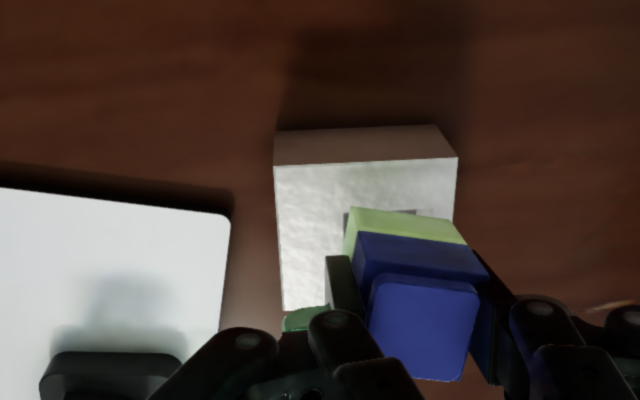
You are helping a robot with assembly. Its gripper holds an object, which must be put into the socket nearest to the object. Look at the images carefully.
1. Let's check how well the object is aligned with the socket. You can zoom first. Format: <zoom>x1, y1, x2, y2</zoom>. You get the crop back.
<zoom>180, 40, 540, 400</zoom>
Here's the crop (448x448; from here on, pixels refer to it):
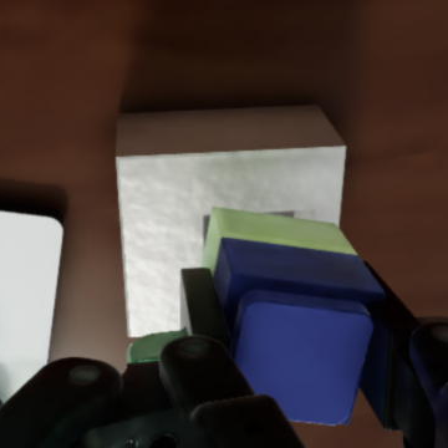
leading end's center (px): (261, 271)
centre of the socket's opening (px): (258, 260)
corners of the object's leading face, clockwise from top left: (212, 205), (336, 222), (308, 333), (190, 319)
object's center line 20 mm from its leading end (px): (276, 309)
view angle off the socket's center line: 33 degrees
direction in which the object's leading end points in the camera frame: [-0.05, -0.33, 0.94]
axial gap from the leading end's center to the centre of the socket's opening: 27 mm
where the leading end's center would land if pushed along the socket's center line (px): (246, 221)

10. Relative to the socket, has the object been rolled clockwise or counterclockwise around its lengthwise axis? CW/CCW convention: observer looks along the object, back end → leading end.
clockwise

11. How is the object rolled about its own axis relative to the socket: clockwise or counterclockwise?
clockwise

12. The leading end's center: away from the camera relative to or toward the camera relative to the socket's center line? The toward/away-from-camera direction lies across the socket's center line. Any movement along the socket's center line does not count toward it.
toward

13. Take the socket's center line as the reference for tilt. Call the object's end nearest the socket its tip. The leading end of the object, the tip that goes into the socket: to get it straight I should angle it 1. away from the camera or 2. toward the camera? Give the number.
2

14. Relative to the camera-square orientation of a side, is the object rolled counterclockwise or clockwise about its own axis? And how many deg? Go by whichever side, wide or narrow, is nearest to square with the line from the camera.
clockwise, 31 degrees

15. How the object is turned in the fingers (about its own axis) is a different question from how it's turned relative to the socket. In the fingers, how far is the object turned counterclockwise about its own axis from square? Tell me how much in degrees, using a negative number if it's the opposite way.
-10
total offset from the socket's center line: 14 mm
